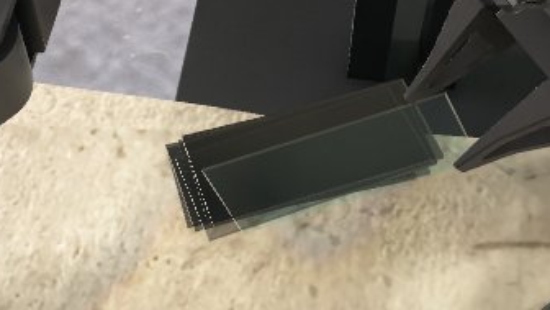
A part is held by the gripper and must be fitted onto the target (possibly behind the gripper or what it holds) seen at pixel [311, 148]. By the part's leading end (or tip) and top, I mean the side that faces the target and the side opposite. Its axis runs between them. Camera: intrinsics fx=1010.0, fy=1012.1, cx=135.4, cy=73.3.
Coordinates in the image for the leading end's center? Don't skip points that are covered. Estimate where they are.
(336, 166)

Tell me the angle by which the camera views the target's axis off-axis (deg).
32.2°

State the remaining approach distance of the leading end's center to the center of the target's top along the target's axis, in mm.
13.6 mm

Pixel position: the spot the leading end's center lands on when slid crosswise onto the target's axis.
(312, 136)

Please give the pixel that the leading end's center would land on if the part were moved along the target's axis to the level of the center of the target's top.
(335, 177)

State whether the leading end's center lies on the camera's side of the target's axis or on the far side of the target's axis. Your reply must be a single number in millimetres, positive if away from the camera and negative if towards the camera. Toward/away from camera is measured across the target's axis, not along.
-19.9

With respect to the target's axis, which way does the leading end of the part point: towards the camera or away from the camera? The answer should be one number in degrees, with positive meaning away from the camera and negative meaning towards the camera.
5.2

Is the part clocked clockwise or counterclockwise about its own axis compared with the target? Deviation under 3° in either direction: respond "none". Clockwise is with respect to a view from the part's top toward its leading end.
none

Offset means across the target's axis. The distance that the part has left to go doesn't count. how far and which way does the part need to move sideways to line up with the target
16.7 mm left

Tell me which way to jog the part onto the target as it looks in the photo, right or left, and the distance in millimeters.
Left, 16.7 millimeters
